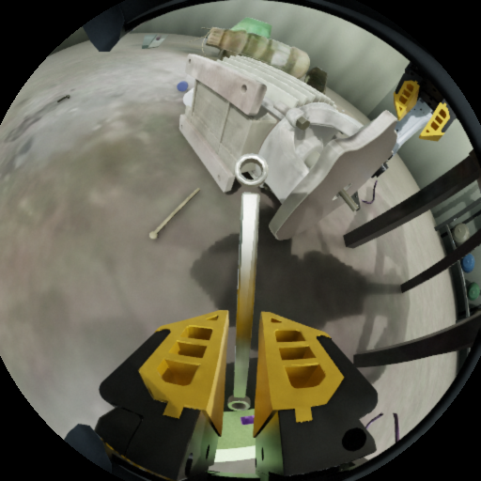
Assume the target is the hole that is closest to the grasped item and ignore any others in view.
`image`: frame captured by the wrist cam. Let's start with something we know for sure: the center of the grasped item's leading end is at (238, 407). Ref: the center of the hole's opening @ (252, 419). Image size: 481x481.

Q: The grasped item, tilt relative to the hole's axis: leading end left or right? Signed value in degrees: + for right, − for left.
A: 1
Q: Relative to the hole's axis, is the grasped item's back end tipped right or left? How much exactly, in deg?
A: Left, 1 degree
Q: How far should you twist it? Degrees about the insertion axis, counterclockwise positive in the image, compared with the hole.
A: +12
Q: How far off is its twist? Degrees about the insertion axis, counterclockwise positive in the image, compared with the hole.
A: -12
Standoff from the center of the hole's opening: 10.6 mm
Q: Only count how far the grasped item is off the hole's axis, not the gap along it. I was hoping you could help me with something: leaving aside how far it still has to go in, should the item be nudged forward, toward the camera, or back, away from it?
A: forward
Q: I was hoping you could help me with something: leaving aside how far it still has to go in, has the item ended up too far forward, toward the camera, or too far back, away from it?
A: back
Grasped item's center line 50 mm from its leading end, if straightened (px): (242, 368)
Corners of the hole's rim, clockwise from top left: (240, 417), (262, 414), (264, 421), (242, 424)
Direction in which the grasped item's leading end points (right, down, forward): [-0.04, 0.99, 0.13]
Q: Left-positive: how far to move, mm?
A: -12.0 mm
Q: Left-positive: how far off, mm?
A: 12.0 mm
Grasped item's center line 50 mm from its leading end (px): (241, 368)
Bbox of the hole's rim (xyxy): [240, 414, 264, 424]
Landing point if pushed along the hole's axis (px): (238, 413)
